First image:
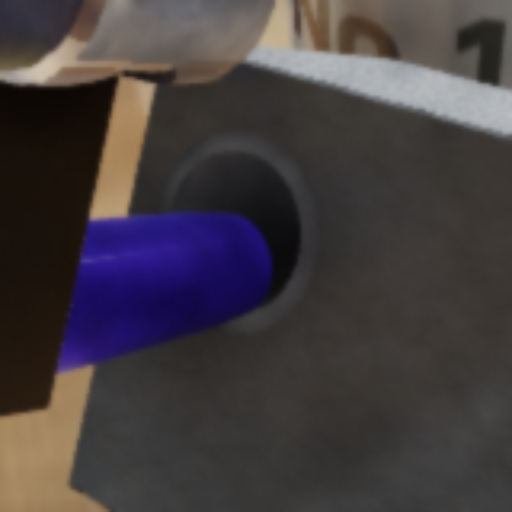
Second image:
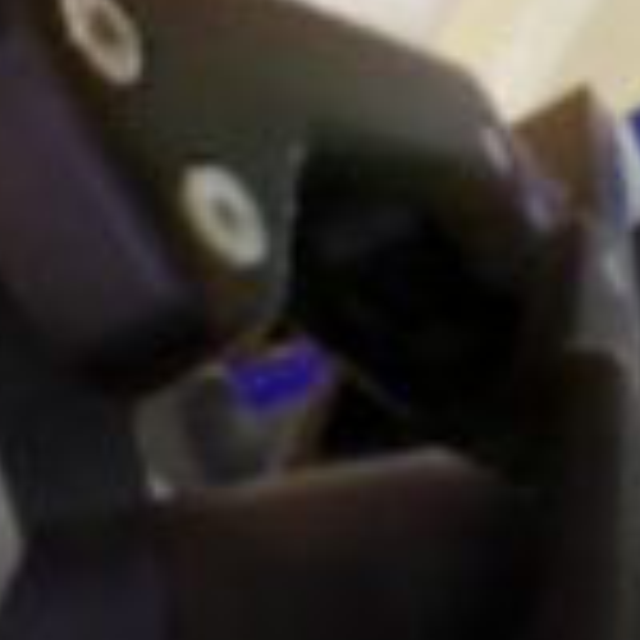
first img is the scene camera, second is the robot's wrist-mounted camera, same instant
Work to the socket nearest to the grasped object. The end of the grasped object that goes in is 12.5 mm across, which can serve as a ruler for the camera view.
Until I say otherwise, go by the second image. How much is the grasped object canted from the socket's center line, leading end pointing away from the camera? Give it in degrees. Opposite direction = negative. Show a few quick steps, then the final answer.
If it were straight, the grasped object would be seen about 60° from end-on
It's seen about 64° from end-on
Its back end leans 64 - 60 = 4° away from the camera, so its leading end points towards the camera
So: -4
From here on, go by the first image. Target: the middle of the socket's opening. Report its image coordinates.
[232, 232]
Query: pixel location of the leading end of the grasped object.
[229, 264]
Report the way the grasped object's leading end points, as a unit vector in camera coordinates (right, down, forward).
[0.72, -0.08, 0.69]
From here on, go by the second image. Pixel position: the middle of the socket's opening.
[228, 433]
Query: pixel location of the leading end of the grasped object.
[248, 374]
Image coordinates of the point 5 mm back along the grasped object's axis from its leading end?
[281, 357]
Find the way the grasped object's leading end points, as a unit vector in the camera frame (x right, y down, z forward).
[-0.83, 0.47, 0.29]
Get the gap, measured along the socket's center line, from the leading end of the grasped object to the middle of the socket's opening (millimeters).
7.1 mm
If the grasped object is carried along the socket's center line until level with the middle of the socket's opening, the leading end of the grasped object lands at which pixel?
[203, 396]
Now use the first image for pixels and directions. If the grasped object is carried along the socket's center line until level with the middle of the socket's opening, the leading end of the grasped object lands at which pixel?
[276, 261]
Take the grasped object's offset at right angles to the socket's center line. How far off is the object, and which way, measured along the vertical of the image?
3.0 mm toward the bottom
